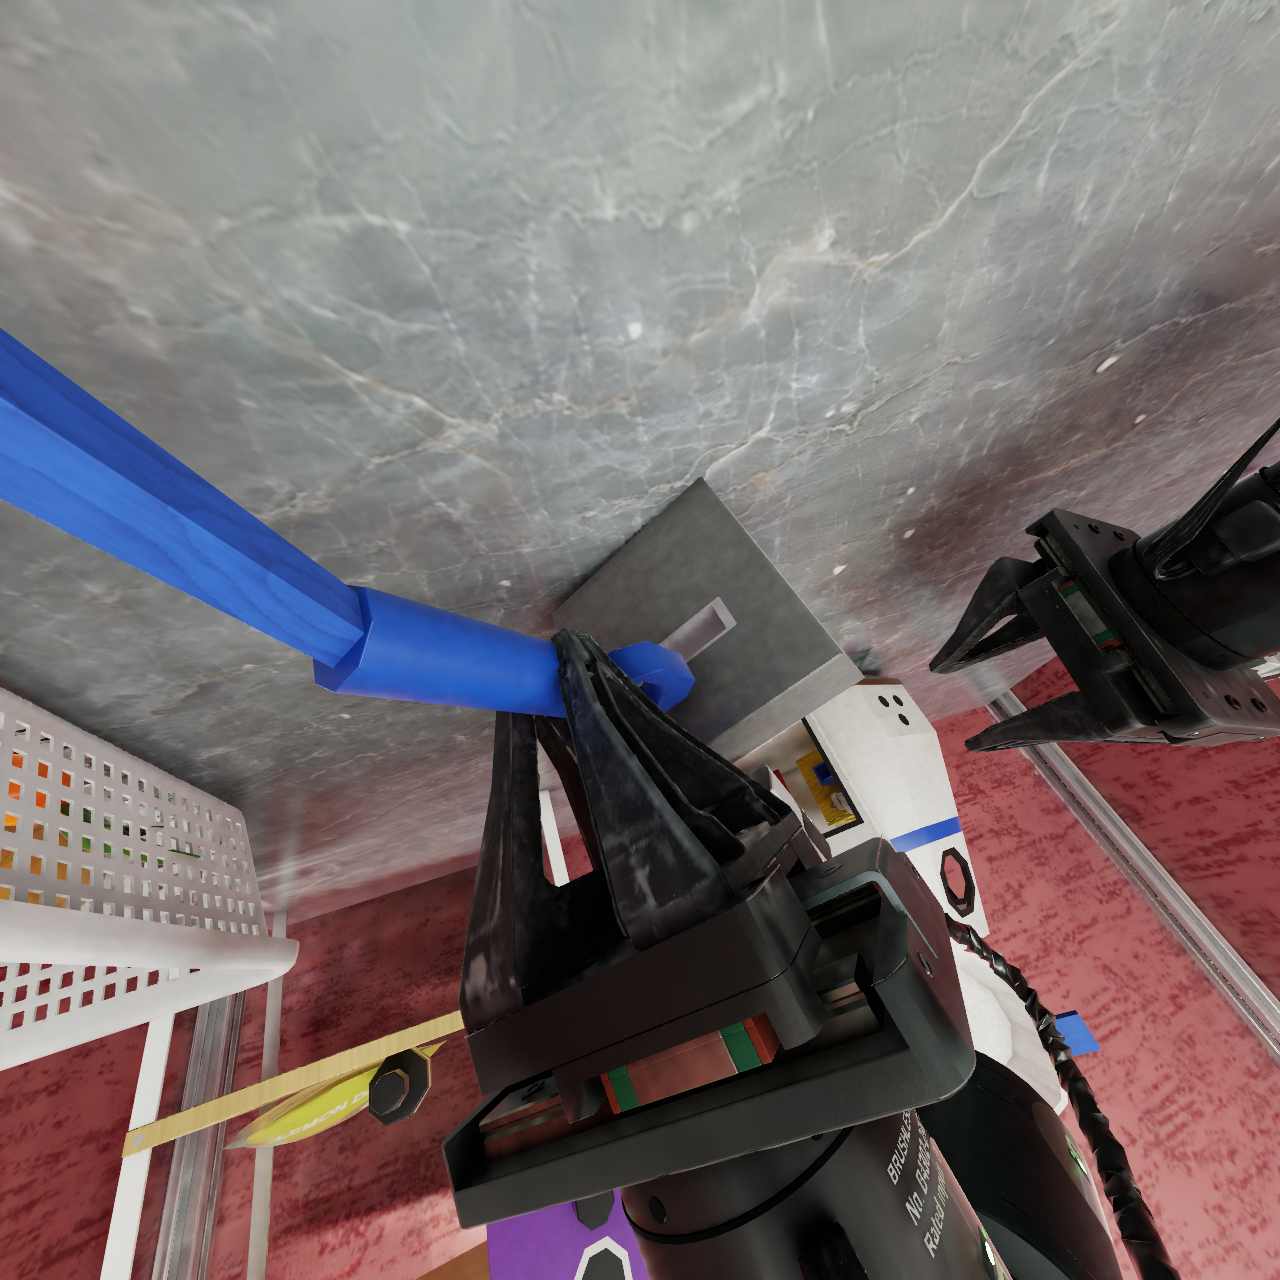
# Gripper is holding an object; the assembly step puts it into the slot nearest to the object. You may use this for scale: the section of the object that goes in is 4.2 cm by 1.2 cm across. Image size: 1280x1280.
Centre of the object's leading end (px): (657, 700)
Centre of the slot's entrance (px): (678, 648)
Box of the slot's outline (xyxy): [634, 605, 726, 690]
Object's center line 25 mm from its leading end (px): (621, 693)
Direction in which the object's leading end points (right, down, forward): [0.53, 0.21, 0.82]
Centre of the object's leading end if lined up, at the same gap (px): (671, 644)
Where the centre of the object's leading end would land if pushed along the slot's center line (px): (665, 703)
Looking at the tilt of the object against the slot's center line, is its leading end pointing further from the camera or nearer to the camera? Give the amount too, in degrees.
6° further
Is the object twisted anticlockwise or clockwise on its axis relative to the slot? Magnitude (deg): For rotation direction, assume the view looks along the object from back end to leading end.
1° clockwise
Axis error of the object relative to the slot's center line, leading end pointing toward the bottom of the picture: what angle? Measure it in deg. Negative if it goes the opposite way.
-4
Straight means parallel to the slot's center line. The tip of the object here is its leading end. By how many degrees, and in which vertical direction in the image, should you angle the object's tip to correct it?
4° down
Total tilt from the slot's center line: 7°
